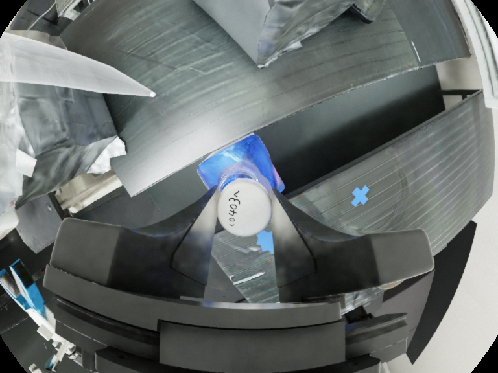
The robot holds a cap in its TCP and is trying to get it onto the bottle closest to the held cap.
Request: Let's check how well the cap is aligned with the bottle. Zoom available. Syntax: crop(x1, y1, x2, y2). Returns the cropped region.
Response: crop(180, 150, 280, 250)
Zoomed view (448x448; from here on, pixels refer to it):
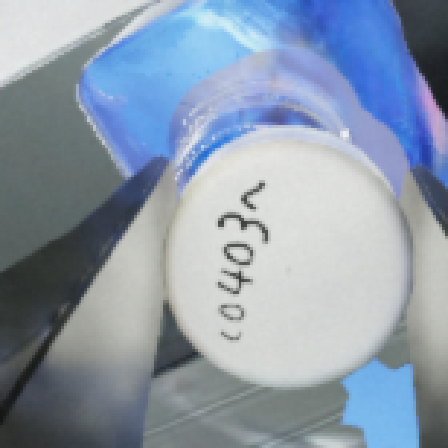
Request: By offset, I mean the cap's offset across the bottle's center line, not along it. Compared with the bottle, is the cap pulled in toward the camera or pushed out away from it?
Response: Pushed out
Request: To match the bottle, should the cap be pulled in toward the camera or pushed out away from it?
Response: Pulled in
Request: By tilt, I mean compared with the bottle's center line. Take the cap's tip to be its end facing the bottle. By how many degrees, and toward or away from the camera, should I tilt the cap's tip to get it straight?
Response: 13 degrees, toward the camera.
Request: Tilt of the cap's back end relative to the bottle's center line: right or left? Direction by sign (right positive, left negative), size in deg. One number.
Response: -1
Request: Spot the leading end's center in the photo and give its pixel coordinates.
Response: (288,239)
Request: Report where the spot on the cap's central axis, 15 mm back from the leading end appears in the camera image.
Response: (288,255)
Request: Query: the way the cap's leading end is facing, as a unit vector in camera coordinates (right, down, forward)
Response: [-0.02, -0.09, 1.00]
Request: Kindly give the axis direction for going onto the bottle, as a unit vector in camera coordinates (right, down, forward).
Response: [-0.03, -0.30, 0.95]
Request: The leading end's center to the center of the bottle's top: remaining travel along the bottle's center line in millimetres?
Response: 5.6 mm
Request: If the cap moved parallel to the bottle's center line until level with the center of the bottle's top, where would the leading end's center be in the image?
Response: (288,228)
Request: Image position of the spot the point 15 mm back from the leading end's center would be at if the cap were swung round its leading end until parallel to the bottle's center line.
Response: (289,275)
